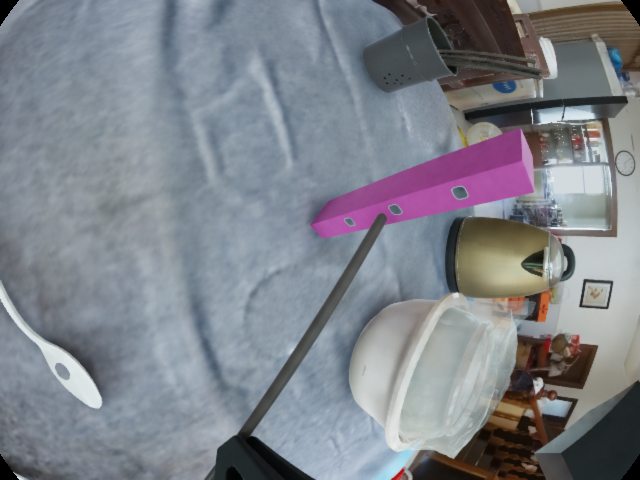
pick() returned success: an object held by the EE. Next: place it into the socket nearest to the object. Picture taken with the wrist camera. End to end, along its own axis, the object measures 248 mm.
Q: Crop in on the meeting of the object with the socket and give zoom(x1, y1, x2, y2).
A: zoom(350, 160, 450, 260)
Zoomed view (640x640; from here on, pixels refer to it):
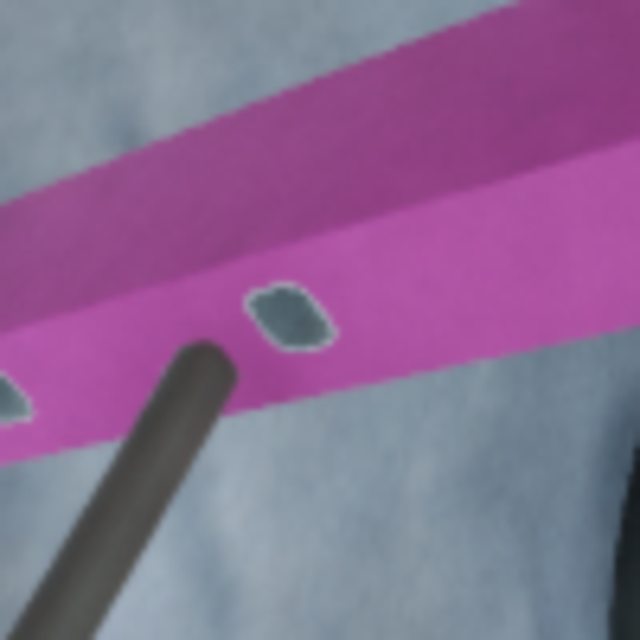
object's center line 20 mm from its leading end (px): (118, 522)
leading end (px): (211, 359)
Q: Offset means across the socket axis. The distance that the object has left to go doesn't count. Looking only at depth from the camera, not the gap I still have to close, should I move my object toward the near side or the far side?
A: Toward the far side.
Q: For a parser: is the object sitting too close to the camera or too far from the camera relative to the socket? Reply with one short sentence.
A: It is too close to the camera.
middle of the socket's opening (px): (290, 318)
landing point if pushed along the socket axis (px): (256, 281)
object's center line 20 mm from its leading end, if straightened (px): (116, 520)
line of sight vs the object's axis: 53°
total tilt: 1°
